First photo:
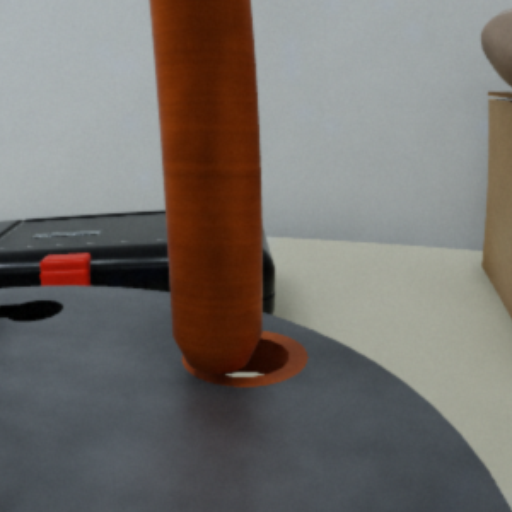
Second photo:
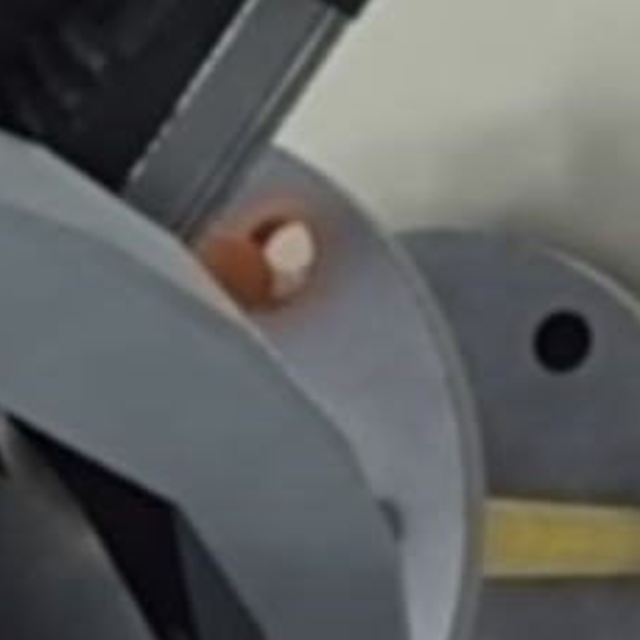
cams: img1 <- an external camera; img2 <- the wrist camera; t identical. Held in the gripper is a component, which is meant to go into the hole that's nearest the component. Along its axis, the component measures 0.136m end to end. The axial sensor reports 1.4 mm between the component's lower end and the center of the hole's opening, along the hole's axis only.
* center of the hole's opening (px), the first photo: (244, 355)
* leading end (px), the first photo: (217, 358)
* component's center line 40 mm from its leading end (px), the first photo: (204, 50)
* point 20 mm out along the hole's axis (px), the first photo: (241, 216)
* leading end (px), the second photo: (251, 283)
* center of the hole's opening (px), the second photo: (275, 256)
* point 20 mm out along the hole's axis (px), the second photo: (197, 231)
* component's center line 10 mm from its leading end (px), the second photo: (213, 271)
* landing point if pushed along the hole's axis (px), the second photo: (256, 284)
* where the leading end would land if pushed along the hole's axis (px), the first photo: (217, 367)

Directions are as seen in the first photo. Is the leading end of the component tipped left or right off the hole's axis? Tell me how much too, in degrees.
left, 1 degree

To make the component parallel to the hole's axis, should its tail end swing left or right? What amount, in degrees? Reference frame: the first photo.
left, 1 degree

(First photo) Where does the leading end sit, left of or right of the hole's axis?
left

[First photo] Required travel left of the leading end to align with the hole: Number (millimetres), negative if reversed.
-3.8

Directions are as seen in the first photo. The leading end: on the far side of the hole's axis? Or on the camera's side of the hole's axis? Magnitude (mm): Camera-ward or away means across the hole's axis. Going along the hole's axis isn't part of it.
camera's side, 3.4 mm

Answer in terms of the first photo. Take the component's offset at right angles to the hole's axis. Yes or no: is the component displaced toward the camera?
Yes

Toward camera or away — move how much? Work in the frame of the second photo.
1.7 mm toward the camera.

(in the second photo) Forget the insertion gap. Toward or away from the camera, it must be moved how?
Toward the camera

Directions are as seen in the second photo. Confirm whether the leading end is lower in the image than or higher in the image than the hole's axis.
lower

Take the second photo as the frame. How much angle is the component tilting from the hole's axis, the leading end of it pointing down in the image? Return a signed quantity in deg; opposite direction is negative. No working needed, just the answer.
0
